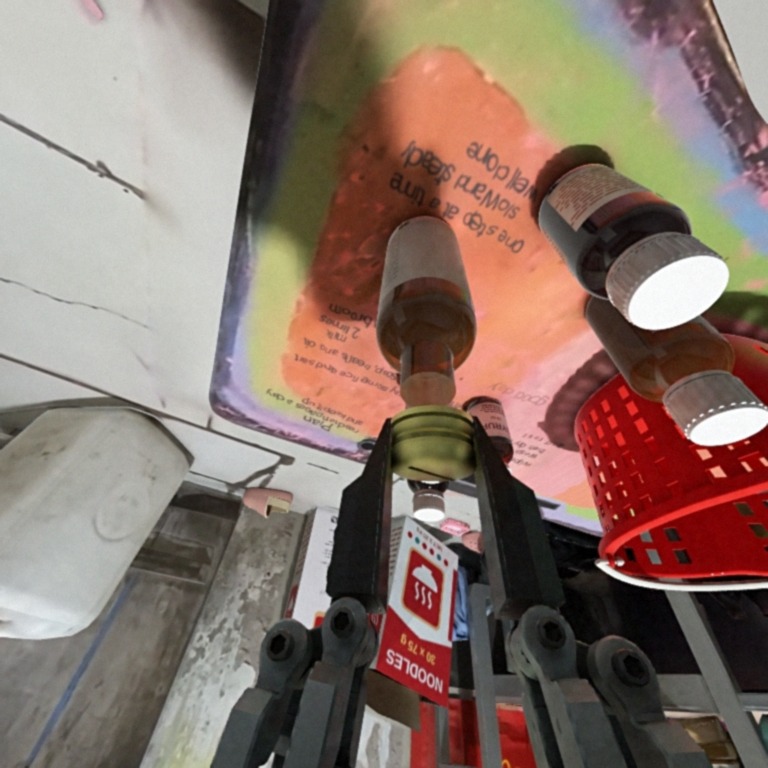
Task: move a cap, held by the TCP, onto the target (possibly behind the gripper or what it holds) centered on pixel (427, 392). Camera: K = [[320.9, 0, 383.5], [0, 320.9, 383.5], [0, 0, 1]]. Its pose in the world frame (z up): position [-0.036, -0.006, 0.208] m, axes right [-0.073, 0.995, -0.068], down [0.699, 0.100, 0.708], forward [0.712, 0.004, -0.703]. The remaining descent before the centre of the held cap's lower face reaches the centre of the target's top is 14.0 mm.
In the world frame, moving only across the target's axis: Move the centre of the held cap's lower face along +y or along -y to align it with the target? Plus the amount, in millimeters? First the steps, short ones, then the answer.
Move right ≈ -0.8 mm, along [-0.20, 0.98, 0.00]
Move farther from the camera ≈ -1.5 mm, along [0.98, 0.20, 0.00]
y: -0.8 × 0.98 + -1.5 × 0.2 = -1.1 mm
Answer: -y, 1.1 mm

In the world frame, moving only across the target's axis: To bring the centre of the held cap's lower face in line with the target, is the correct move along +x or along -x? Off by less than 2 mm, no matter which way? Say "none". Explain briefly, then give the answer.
Move right ≈ -0.8 mm, along [-0.20, 0.98, 0.00]
Move farther from the camera ≈ -1.5 mm, along [0.98, 0.20, 0.00]
x: -0.8 × -0.2 + -1.5 × 0.98 = -1.3 mm
Answer: none

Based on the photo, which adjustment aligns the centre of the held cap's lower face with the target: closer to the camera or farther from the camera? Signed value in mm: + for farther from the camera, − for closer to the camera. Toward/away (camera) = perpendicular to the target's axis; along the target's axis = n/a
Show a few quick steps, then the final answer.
Leading end at (431,422), target at (427,392)
Gap along the axis ≈ 14.0 mm
Pushed straight on, it lands at (430,394)
Its miss has a component of 2.6 px farther from the camera
Scale that way ≈ 1.71 px/mm
Offset = 2.6 / 1.71 = 1.5 mm
Answer: -1.5

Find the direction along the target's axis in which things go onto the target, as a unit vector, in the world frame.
[0.00, 0.00, -1.00]

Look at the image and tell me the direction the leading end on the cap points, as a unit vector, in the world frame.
[-0.24, -0.04, -0.97]

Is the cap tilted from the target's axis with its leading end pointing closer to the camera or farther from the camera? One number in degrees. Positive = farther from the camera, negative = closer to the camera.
-14

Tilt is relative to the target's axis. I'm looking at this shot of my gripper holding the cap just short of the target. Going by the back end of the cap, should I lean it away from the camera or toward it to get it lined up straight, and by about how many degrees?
Toward the camera, 14°

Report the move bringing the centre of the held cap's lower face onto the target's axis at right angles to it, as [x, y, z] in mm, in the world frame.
[-1.3, -1.1, 0.0]

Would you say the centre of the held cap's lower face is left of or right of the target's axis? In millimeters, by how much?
right, 0.8 mm

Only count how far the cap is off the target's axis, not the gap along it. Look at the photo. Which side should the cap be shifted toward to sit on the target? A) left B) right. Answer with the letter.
A

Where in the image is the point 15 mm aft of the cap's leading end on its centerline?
(432,462)

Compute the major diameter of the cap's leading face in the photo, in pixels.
83 px

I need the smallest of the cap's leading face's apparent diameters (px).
34 px

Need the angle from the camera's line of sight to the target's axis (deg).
47°

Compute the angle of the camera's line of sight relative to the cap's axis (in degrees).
66°

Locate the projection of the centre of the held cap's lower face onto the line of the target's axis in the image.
(428,419)

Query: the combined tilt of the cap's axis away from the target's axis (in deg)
14°
